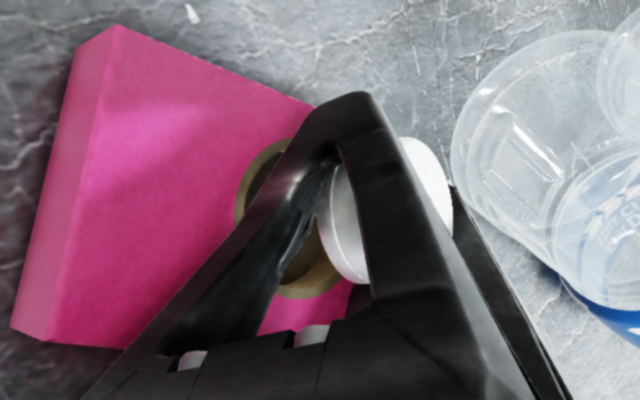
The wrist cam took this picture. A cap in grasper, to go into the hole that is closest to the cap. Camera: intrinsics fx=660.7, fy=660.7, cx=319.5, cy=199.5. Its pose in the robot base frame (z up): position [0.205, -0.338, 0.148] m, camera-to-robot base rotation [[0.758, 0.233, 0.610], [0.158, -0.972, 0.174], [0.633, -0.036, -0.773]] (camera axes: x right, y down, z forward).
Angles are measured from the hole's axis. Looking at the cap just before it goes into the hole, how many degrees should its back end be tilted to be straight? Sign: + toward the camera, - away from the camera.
+14°

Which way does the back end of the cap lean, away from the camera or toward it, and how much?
Away from the camera, 14 degrees.

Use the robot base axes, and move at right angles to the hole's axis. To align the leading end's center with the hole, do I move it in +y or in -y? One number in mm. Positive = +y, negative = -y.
-1.9

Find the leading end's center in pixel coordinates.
[356, 215]

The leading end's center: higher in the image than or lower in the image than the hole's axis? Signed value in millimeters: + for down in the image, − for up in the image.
-0.3

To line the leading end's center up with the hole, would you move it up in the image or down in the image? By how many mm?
down, 0.3 mm

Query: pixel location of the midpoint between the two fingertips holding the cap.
[386, 161]

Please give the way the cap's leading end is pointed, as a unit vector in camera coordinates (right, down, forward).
[-0.79, 0.13, 0.59]

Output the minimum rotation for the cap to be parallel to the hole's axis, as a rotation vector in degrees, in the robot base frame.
[9, -12, 0]

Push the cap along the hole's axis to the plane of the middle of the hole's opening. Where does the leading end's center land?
[326, 216]

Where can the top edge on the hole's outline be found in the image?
[301, 147]

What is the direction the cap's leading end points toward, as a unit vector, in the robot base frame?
[-0.21, -0.15, -0.97]

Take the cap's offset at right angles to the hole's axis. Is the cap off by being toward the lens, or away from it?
Away from the lens, 6.7 mm.

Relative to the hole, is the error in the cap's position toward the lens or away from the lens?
Away from the lens

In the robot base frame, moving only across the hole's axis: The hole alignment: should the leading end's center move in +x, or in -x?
-x

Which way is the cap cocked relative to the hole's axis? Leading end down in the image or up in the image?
down

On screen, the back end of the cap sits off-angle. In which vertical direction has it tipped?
Up

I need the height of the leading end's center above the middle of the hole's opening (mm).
10.4 mm

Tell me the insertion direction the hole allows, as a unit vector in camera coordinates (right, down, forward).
[-0.63, 0.04, 0.77]

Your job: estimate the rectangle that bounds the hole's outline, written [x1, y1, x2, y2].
[243, 147, 355, 288]
